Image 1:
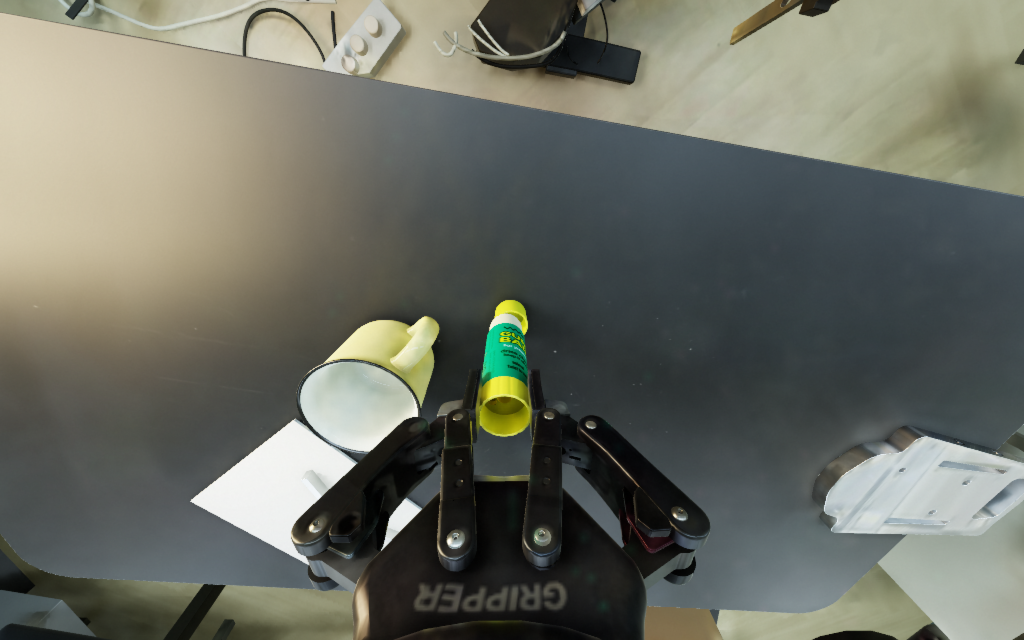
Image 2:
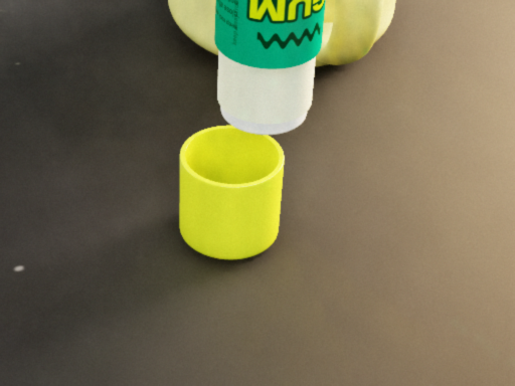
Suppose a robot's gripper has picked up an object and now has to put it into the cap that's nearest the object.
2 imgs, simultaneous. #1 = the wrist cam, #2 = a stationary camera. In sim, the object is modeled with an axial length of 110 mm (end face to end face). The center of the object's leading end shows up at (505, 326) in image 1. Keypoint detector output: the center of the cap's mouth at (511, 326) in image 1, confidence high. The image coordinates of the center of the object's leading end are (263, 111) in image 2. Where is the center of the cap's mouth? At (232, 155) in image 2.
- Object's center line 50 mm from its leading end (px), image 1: (505, 357)
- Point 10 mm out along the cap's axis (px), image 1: (511, 331)
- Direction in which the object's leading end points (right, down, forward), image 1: [-0.01, -0.42, 0.91]
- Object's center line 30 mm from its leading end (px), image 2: (269, 20)
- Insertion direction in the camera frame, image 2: [-0.05, 0.79, 0.61]
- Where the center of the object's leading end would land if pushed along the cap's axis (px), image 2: (261, 154)
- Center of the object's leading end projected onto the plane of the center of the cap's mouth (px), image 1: (505, 319)
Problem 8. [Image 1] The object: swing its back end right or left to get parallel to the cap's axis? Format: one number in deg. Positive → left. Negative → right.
-1
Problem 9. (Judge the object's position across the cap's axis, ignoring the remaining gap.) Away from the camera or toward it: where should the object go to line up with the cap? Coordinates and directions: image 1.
Away from it
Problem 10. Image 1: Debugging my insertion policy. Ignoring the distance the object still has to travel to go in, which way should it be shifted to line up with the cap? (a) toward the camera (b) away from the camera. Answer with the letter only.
b
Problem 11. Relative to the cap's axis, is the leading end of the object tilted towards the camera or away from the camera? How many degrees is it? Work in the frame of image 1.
0°
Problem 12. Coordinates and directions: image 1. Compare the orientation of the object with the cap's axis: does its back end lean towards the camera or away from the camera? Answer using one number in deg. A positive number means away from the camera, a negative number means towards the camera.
0
